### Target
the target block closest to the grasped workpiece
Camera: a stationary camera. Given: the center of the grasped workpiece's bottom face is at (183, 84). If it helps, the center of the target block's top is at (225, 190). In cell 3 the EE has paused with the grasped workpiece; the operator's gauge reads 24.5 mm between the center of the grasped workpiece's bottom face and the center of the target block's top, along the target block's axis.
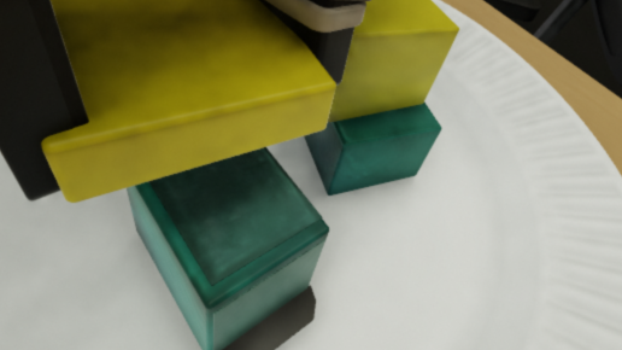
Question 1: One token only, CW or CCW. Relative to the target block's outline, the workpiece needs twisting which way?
CCW
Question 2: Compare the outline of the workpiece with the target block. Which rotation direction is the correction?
Counterclockwise
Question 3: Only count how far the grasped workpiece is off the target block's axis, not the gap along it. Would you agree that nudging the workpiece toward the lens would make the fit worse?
No
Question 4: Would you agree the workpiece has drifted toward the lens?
No
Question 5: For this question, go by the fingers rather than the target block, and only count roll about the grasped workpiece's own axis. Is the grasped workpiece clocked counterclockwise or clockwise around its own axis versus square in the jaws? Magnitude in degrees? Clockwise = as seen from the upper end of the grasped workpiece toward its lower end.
clockwise, 10°
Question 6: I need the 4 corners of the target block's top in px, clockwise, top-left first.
(115, 152), (238, 110), (333, 227), (207, 309)
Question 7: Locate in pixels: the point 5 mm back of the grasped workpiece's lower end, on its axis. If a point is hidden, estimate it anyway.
(181, 57)
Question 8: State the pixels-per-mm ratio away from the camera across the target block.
4.4
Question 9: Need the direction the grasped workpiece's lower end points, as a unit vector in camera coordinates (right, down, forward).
[-0.28, 0.71, 0.65]
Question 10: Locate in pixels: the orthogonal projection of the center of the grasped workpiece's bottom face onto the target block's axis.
(229, 96)
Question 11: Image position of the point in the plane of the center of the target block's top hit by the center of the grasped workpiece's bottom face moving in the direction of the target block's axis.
(189, 182)
